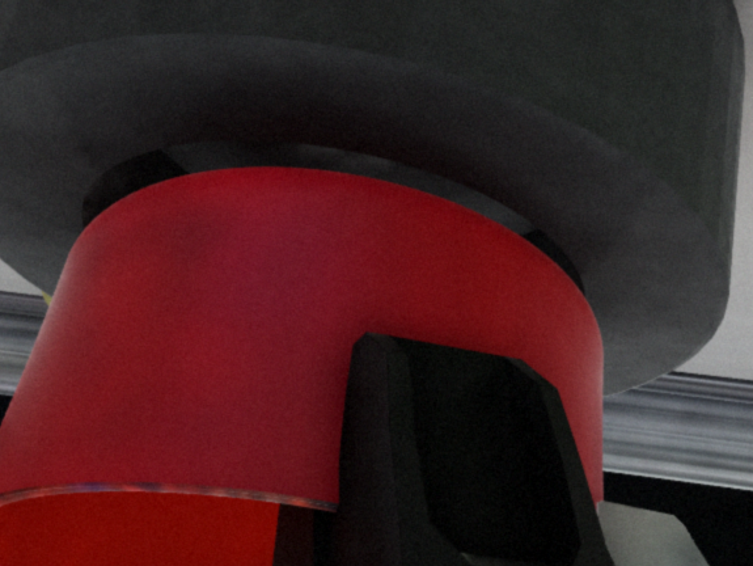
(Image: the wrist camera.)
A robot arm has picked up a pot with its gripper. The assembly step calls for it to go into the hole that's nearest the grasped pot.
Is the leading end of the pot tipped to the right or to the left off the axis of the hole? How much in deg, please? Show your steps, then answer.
Leading end at (340, 301)
30 mm back along its center line: (307, 484)
If it were straight, that would be at (303, 488)
The difference has a component of 2.6 px to the right
At about 6.94 px/mm, that's 2.6 / 6.94 = 0.4 mm
Its tail end leans asin(0.4 / 30) = 1° that way, so its leading end points to the left
=> left, 1°

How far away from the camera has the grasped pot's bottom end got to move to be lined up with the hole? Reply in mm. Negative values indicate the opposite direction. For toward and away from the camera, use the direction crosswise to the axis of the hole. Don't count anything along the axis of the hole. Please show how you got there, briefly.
Leading end at (340, 301), hole at (333, 278)
Gap along the axis ≈ 10.9 mm
Pushed straight in, it lands at (352, 239)
Its miss has a component of 41.9 px nearer to the camera
Scale that way ≈ 2.62 px/mm
Offset = 41.9 / 2.62 = 16.0 mm
=> +16.0

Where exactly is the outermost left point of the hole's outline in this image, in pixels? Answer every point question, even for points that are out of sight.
(83, 227)

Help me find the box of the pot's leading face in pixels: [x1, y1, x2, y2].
[96, 158, 585, 403]

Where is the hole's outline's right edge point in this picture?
(576, 327)

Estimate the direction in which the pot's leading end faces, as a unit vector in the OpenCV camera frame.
[0.13, -0.90, 0.41]
